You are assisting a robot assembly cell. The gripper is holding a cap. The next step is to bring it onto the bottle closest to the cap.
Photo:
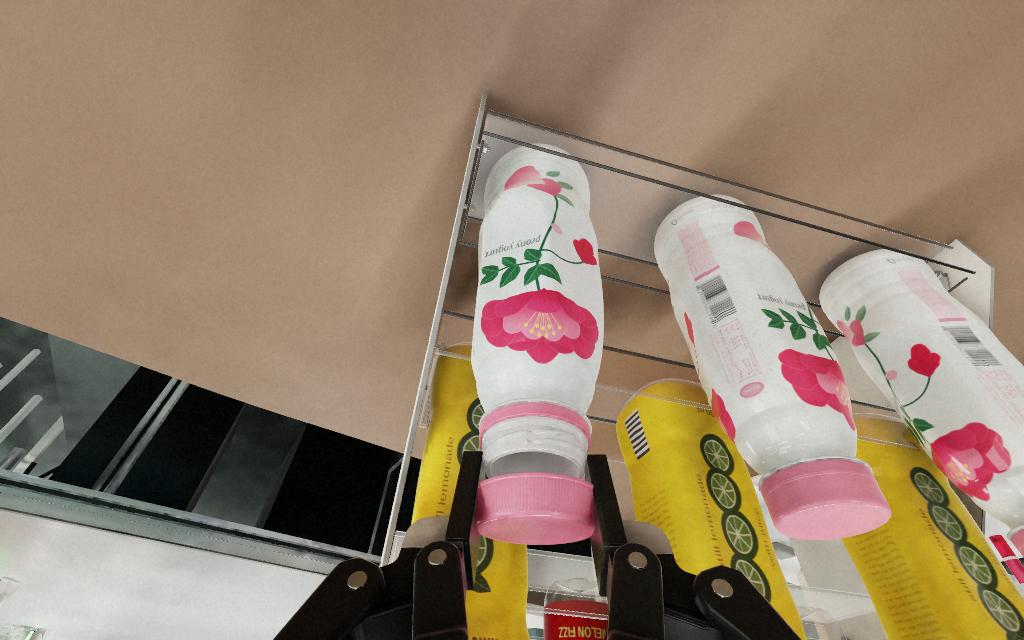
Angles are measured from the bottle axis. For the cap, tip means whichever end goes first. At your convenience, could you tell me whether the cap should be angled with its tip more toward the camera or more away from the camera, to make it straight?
Away
